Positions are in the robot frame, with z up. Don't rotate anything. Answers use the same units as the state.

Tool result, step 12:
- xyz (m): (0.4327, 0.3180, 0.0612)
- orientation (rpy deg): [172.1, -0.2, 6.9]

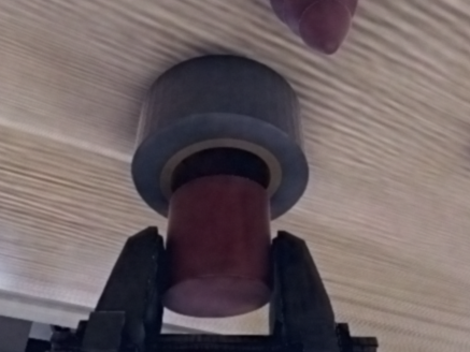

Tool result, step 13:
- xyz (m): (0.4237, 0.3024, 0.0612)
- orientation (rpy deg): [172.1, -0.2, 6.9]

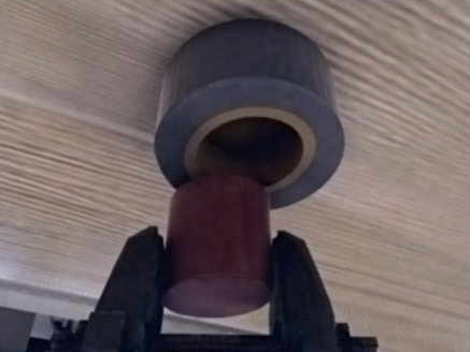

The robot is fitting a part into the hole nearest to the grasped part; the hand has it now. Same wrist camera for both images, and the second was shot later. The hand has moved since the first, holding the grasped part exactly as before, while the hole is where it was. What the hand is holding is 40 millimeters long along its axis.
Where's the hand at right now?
(0.4237, 0.3024, 0.0612)
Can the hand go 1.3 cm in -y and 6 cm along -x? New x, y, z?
(0.3637, 0.2894, 0.0612)
